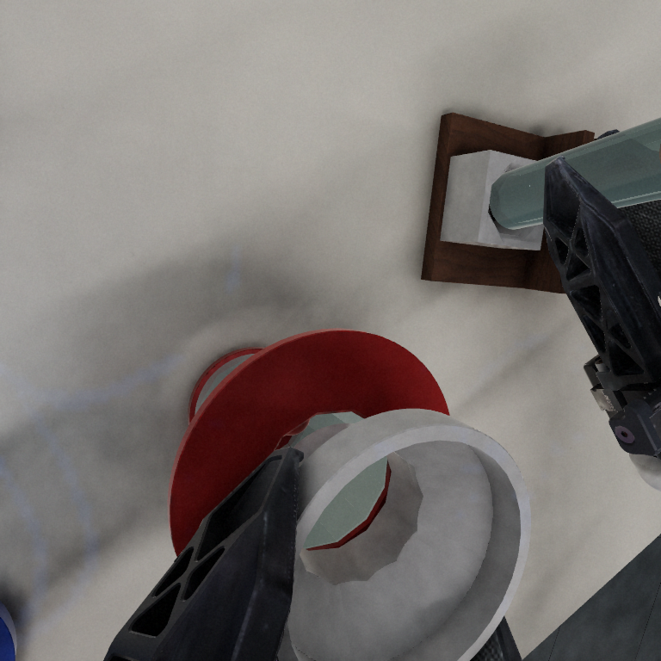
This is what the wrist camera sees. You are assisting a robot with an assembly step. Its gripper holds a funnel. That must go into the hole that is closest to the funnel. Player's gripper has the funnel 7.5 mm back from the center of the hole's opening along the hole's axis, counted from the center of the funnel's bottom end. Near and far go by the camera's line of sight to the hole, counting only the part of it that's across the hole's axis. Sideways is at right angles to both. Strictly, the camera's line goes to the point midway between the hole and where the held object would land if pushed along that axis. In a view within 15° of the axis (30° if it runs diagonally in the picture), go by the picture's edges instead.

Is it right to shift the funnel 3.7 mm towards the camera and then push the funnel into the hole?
Not yet. That move goes the wrong way. Move the funnel 3.7 mm away from the camera. Then guide it straight in.
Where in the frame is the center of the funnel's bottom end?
(334, 489)
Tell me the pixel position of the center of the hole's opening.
(330, 484)
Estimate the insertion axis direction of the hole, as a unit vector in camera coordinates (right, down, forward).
[-0.45, -0.18, 0.87]
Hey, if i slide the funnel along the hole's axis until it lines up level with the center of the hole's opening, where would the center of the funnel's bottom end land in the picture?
(322, 477)
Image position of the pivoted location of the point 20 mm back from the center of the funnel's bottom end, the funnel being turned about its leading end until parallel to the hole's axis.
(372, 526)
